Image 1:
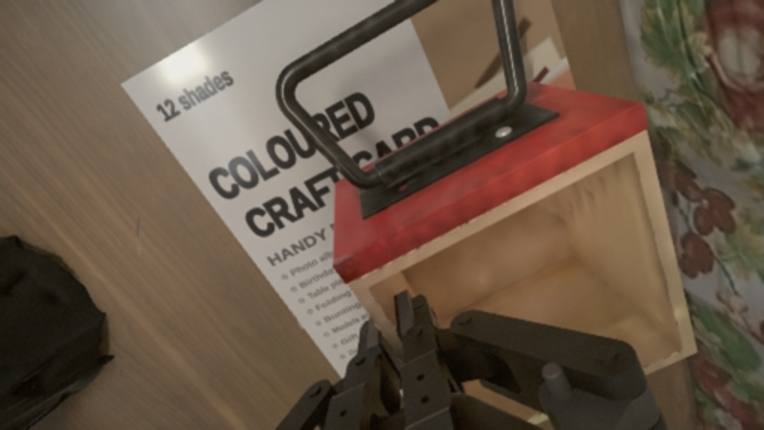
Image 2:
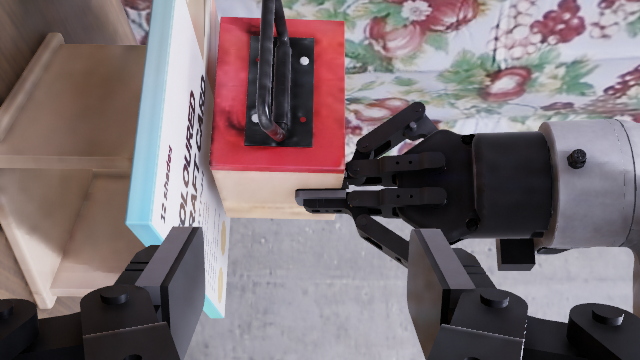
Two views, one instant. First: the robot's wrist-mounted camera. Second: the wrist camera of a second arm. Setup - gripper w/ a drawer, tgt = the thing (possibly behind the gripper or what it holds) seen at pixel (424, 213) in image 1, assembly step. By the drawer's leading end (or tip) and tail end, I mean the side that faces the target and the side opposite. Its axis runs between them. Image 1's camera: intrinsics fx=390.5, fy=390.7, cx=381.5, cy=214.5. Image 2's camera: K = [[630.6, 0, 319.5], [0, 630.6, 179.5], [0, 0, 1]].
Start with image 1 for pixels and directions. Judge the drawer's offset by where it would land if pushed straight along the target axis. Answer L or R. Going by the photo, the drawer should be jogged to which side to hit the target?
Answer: L
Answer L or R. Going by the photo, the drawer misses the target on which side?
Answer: R
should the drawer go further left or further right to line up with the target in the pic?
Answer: further left
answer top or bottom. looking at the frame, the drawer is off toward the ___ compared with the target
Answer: bottom
